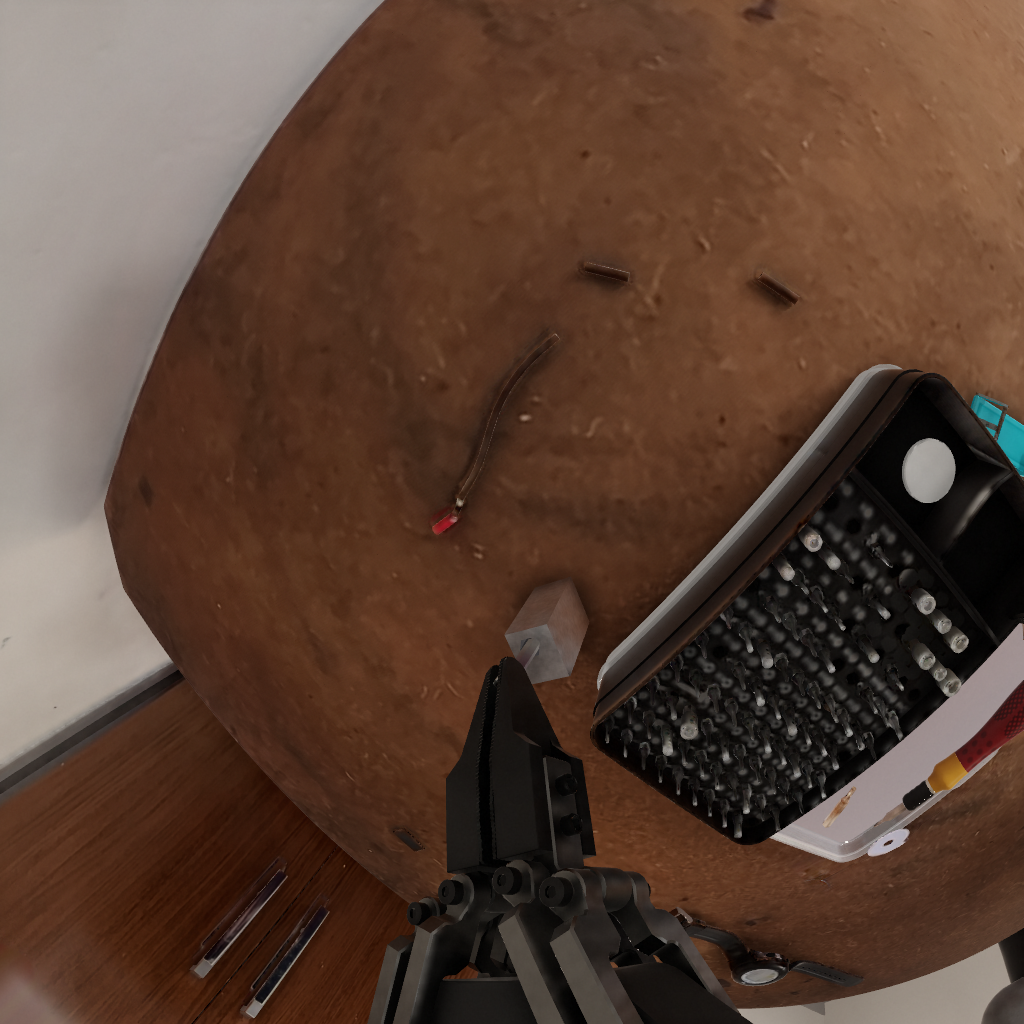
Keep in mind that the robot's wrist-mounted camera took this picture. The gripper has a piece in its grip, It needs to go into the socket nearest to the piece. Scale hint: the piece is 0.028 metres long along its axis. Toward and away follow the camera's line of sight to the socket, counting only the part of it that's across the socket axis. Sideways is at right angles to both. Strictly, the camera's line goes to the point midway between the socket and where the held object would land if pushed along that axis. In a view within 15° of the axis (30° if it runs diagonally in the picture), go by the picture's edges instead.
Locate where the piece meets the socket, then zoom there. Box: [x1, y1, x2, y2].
[470, 590, 570, 690]
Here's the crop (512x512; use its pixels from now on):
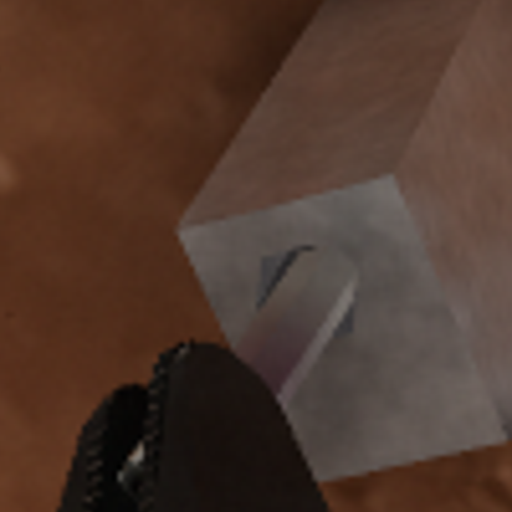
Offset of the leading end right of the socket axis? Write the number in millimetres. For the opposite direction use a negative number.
+1
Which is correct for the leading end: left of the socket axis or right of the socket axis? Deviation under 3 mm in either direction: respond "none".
none
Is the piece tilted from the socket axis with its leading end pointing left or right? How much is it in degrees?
3° right
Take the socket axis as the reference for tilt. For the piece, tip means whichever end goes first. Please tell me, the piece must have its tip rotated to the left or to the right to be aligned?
To the left.
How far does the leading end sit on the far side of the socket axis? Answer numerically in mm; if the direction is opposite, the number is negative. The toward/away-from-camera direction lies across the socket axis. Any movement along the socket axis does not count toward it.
-4
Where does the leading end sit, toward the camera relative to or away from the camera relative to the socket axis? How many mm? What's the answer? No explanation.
4 mm toward
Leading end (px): (327, 275)
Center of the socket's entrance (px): (307, 295)
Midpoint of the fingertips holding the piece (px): (177, 340)
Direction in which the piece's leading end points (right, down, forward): [0.34, -0.23, 0.91]
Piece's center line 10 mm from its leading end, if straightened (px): (285, 353)
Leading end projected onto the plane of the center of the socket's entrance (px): (338, 253)
